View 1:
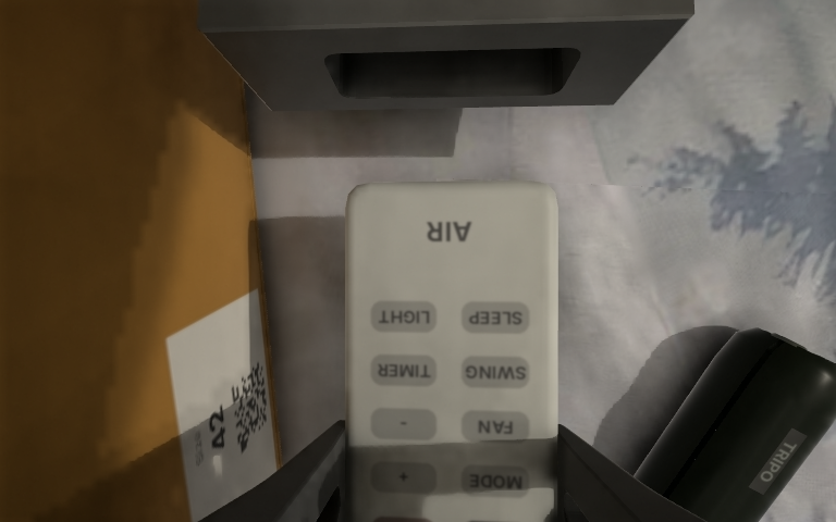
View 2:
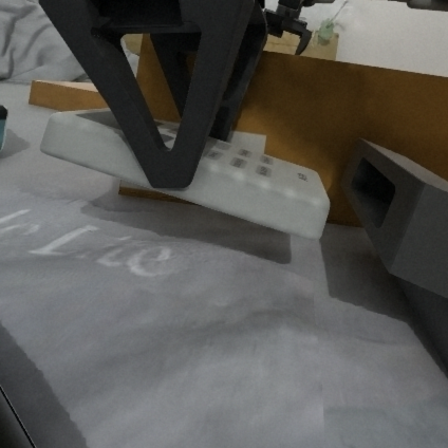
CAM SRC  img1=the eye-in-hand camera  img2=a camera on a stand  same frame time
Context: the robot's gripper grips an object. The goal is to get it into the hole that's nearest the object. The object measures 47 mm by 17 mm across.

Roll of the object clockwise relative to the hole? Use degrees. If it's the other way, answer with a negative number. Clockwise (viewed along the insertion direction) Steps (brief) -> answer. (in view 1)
Across its leading end, its midline runs from (358, 186) to (544, 184)
Matched to the hole, that would run from (357, 186) to (543, 184)
So it's rolled about 1° counterclockwise
Final answer: -1
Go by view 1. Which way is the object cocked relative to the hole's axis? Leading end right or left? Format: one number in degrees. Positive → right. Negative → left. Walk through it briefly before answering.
Leading end at (449, 185)
50 mm back along its center line: (449, 398)
If it were straight, that would be at (450, 404)
The difference has a component of 0.5 px left
At about 4.38 px/mm, that's 0.5 / 4.38 = 0.1 mm
Its tail end leans asin(0.1 / 50) = 0° that way
Final answer: 0
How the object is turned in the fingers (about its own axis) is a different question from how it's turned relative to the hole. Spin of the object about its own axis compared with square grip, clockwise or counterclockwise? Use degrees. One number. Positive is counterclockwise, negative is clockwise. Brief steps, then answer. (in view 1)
Across its leading end, its midline runs from (358, 186) to (544, 184)
Square in the fingers, that would run from (357, 185) to (543, 184)
So it's rolled about 2° counterclockwise
Final answer: +2
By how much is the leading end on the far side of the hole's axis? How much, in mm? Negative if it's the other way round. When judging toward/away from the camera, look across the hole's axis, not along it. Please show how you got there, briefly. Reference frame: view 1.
View 1: leading end at (449, 185), hole at (449, 76)
View 2: leading end at (320, 201), hole at (369, 186)
Let g be the gap along the axis, d the offset away from view 1's camera, and s the offset to the right in view 1
s ≈ -0.1 mm
In view 1 it looks 23.5 mm out along the axis: 0.88 g + 0.47 d = 23.5
In view 2 it looks 15.1 mm across the axis (down is positive): 0.98 d + 0.19 s = 15.1
Solving: g = 18.5 mm, d = 15.4 mm
Final answer: +15.4
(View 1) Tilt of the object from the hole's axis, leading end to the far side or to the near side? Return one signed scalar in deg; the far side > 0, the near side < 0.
-5
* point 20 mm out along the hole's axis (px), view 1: (450, 172)
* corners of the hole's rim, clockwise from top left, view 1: (319, 53), (586, 47), (558, 95), (342, 99)
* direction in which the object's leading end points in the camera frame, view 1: [0.00, -1.00, 0.00]
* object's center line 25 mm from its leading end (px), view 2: (269, 185)
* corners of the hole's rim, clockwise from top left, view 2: (362, 155), (397, 187), (379, 232), (349, 186)
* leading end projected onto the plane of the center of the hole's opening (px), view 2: (356, 217)
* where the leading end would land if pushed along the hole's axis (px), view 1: (449, 109)
